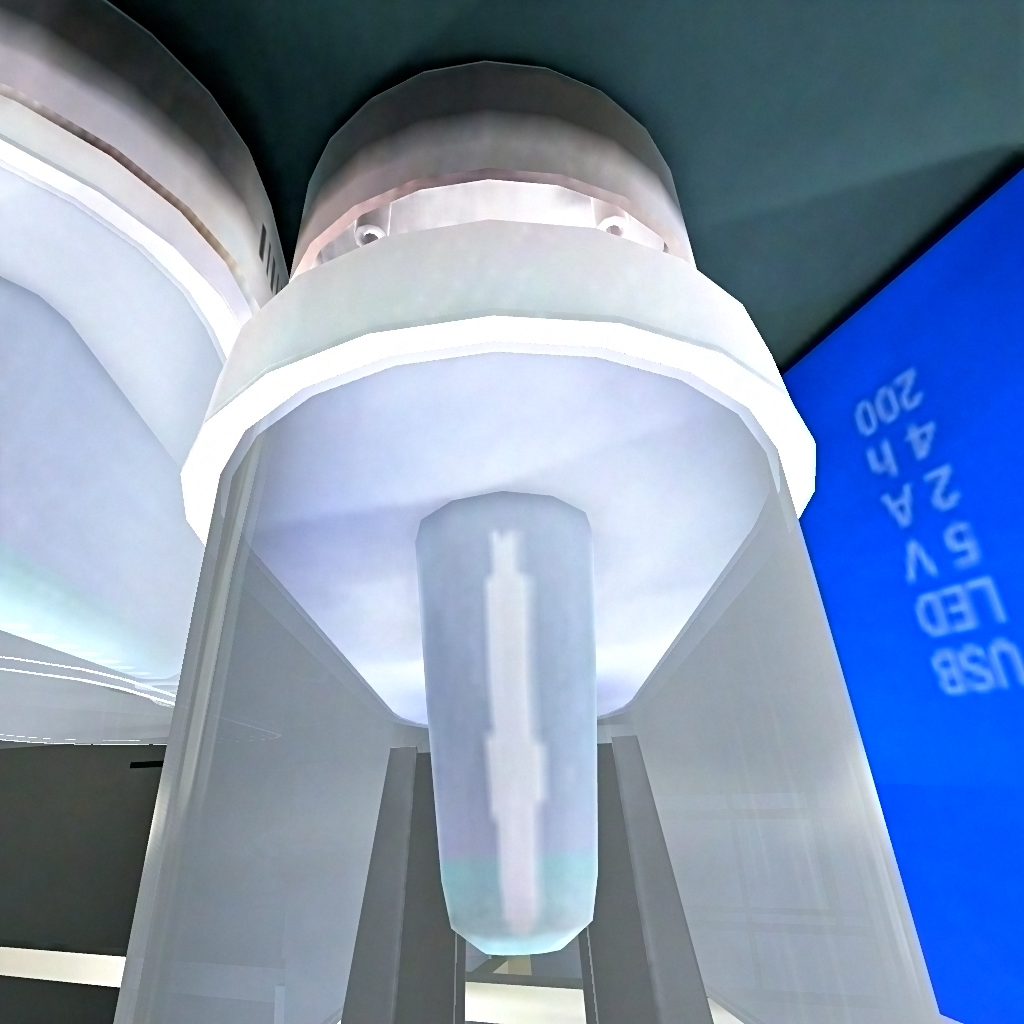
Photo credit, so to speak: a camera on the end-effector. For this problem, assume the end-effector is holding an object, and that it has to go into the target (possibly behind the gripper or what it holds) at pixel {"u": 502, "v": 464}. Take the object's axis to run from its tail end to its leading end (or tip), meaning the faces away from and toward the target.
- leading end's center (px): (507, 586)
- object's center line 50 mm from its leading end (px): (518, 845)
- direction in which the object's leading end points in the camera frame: [-0.05, -0.86, 0.50]
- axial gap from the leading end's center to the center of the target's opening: 4.2 cm
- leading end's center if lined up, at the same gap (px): (507, 610)
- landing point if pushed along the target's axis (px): (501, 423)
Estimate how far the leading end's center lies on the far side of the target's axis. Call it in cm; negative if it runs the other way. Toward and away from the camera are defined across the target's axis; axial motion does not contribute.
-2.2
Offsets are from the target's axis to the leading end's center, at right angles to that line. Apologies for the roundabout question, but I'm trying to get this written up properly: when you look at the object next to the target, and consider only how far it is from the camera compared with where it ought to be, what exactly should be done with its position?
Move it farther from the camera
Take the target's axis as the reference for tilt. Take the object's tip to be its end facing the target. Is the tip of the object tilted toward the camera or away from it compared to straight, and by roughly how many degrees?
Away from the camera, 7°
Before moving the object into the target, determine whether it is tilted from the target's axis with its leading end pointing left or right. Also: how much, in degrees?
left, 1°
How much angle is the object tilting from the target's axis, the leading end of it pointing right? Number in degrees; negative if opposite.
-1
